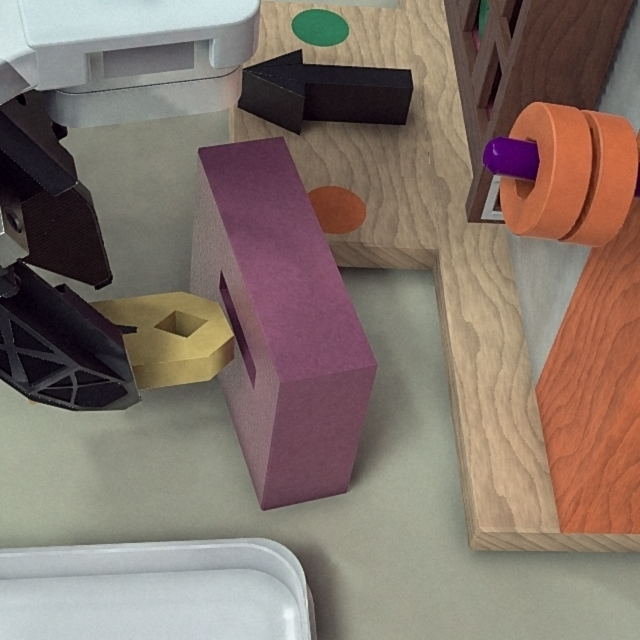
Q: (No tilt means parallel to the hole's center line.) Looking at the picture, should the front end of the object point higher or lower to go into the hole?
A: higher
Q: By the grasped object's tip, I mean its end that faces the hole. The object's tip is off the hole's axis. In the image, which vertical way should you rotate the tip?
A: Up
